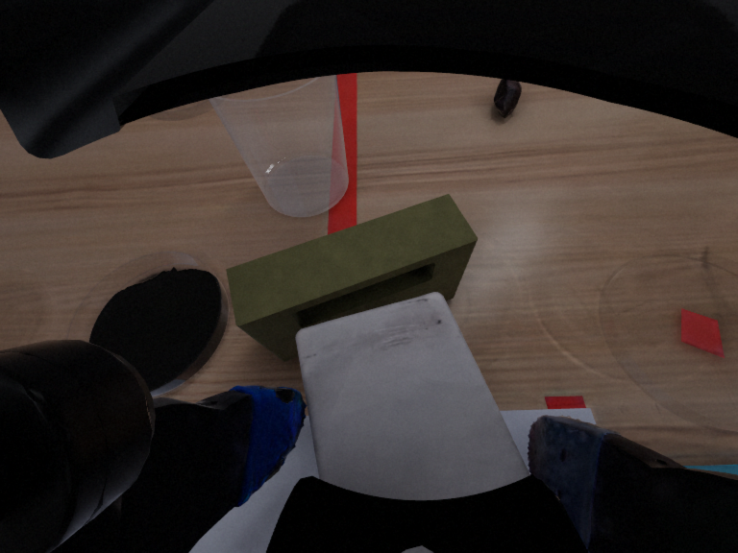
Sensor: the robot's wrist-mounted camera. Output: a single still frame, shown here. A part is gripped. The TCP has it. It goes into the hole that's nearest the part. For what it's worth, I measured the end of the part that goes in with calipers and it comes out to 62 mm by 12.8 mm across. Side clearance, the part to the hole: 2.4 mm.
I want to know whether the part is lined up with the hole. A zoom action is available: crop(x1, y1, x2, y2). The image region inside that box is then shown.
crop(160, 173, 540, 553)
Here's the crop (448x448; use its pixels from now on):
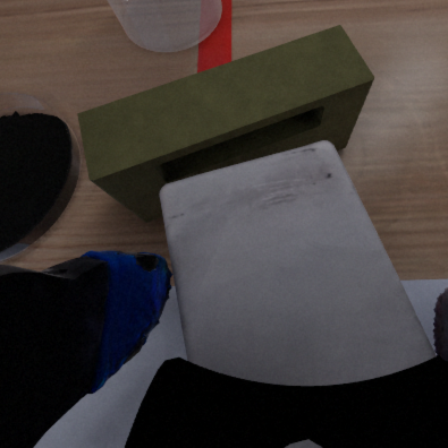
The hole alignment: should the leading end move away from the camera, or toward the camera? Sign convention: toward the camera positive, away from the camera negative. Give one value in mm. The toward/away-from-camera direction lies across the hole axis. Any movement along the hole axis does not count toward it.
-7.2
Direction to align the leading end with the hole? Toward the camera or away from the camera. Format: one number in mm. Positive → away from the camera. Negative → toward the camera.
+7.2
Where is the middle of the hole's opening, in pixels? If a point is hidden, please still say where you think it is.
(243, 144)
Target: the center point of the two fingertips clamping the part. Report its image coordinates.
(293, 284)
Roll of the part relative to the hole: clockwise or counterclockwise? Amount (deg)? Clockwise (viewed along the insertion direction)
Clockwise, 3 degrees
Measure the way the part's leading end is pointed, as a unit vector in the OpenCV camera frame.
[-0.27, -0.79, 0.55]
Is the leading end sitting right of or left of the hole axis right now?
Left
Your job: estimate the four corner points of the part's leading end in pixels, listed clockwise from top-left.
(158, 182), (330, 135), (325, 153), (166, 197)
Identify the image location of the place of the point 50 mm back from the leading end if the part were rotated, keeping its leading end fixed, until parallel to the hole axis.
(306, 314)
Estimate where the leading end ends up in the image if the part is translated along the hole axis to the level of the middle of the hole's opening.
(236, 139)
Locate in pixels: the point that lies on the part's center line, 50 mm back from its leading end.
(296, 317)
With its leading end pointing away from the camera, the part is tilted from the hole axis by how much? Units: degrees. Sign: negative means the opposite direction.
+6
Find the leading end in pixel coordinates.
(247, 167)
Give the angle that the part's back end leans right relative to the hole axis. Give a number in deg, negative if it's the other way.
-3
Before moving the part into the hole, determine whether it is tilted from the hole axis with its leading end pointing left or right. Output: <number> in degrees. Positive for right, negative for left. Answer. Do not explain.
+3
